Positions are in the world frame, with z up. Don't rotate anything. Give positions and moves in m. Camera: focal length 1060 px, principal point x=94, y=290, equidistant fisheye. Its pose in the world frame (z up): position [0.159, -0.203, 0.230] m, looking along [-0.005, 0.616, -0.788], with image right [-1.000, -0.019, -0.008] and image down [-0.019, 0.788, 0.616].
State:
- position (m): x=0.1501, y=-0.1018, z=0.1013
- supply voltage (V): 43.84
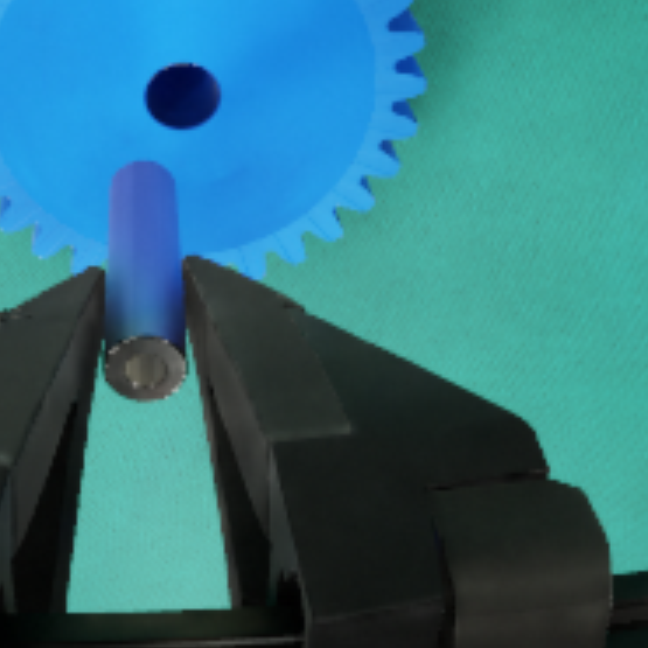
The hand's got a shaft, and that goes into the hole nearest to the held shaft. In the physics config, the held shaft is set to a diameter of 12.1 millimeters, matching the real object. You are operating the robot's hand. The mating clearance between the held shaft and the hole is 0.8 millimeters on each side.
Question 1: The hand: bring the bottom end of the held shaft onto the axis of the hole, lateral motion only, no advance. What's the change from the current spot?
x=-0.0079, y=-0.0087, z=0.0000
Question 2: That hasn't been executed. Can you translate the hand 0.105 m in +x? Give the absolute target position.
x=0.2551, y=-0.1018, z=0.1013
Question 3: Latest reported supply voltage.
43.84 V
